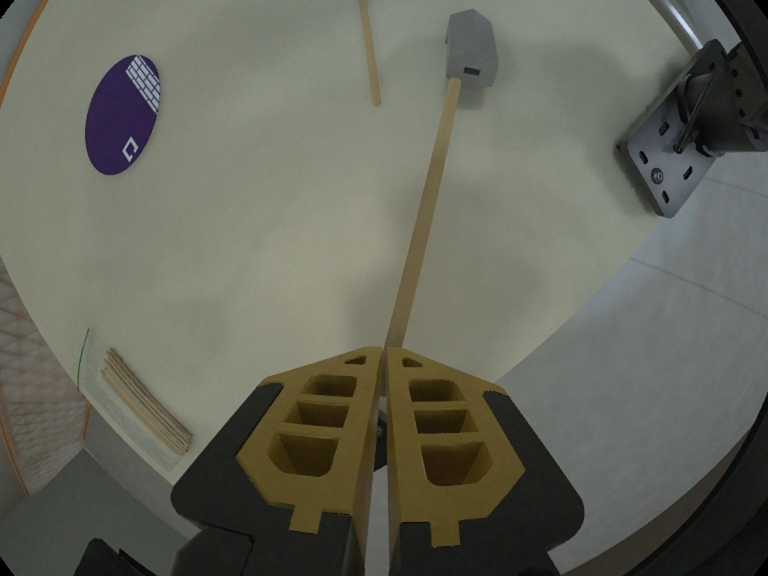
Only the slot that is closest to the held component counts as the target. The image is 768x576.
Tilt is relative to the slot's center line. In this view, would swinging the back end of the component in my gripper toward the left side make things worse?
Yes
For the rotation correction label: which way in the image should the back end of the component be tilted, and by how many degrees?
Right, 7°
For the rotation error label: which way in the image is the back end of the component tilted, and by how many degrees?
Left, 7°
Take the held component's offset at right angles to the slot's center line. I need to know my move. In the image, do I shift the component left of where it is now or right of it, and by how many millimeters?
Right of it, 8 mm
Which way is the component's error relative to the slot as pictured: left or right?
Left
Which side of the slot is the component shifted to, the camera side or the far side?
The camera side, 6 mm.
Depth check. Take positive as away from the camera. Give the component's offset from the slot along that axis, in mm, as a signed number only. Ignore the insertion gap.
-6
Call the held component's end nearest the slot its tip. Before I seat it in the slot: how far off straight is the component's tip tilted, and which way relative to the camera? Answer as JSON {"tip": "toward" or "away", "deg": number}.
{"tip": "toward", "deg": 2}
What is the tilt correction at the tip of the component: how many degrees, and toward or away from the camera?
2° away from the camera
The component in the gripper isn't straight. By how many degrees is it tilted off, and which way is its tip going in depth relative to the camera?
2°, tip toward the camera
